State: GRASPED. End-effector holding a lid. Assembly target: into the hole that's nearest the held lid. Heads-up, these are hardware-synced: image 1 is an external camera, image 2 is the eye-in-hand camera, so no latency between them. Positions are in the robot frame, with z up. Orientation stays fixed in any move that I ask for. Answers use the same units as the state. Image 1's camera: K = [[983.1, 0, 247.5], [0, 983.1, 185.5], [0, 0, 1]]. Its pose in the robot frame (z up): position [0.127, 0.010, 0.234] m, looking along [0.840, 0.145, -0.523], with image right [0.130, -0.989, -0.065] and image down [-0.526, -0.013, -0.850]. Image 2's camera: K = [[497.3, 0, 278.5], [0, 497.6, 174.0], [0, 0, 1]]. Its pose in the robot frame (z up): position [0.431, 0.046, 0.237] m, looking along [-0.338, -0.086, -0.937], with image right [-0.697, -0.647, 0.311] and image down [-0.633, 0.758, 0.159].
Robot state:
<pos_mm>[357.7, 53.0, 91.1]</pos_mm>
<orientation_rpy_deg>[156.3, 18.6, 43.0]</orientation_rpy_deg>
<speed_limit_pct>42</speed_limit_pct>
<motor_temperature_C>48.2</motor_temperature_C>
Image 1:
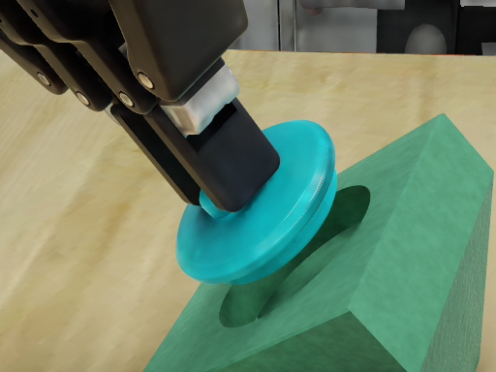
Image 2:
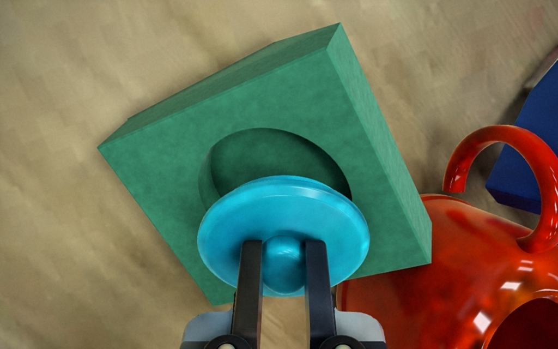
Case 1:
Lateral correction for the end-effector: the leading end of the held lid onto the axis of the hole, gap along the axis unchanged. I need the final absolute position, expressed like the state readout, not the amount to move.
[362.8, 57.1, 86.8]
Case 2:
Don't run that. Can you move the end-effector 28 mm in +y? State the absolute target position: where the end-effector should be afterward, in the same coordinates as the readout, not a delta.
[357.7, 81.0, 91.1]
